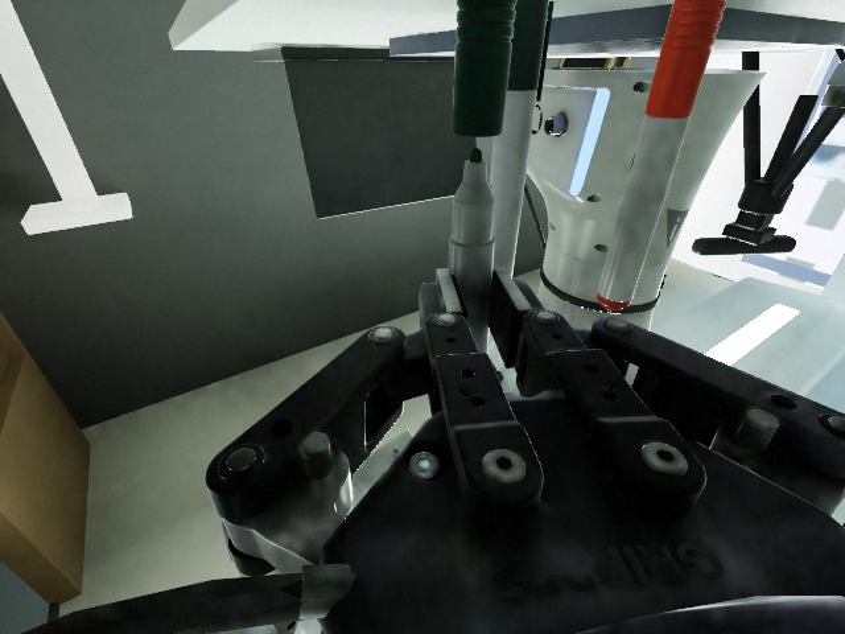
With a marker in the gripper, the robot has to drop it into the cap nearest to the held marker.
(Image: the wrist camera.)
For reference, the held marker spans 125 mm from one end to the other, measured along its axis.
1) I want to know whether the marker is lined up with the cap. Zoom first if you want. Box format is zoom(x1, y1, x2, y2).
zoom(410, 100, 550, 240)
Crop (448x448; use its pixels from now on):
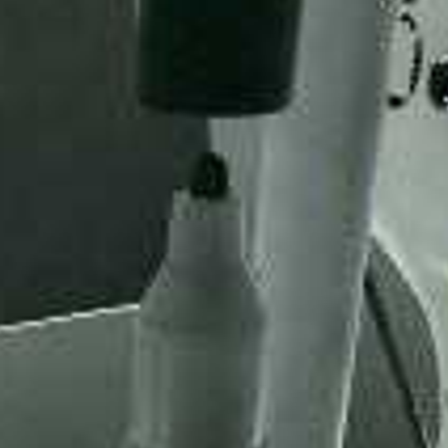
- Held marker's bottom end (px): (210, 153)
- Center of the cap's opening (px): (212, 103)
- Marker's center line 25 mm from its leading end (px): (199, 397)
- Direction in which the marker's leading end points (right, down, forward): [-0.02, -0.84, -0.53]

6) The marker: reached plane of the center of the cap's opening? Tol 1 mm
No
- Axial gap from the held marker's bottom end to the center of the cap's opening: 4 mm
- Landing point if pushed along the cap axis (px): (213, 107)

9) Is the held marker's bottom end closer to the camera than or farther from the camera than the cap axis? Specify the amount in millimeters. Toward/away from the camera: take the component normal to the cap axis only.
Unclear from this view: probably between 8 mm closer and 4 mm farther. A closer look or another angle would help.

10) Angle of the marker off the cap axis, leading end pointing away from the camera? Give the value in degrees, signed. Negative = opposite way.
0.0

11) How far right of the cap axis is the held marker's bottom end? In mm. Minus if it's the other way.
0
